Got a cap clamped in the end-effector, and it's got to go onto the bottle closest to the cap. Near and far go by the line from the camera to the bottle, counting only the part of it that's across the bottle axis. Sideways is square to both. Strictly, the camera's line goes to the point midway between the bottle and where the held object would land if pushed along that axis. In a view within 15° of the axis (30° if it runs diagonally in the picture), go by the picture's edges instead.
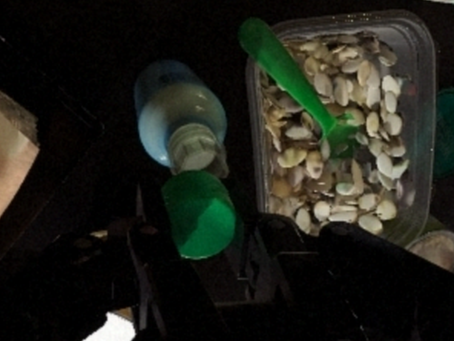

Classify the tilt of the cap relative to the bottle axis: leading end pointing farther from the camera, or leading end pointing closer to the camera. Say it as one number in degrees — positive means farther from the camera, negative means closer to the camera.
-5.2
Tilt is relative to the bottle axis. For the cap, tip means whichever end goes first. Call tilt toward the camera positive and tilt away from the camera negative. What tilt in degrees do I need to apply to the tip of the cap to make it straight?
-5.2°
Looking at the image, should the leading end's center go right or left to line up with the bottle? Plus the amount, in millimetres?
right, 8 mm
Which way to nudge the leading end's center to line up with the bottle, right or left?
right
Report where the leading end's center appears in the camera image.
x=191, y=201
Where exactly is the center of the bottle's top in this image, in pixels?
x=204, y=172
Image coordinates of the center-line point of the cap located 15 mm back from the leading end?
x=199, y=223
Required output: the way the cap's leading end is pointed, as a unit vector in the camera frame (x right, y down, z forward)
[-0.04, -0.41, 0.91]
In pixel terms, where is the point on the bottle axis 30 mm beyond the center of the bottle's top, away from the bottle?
x=218, y=205
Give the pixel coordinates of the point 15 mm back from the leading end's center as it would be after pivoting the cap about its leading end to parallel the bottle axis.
x=197, y=220
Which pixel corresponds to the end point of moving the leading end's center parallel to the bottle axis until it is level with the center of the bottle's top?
x=184, y=178
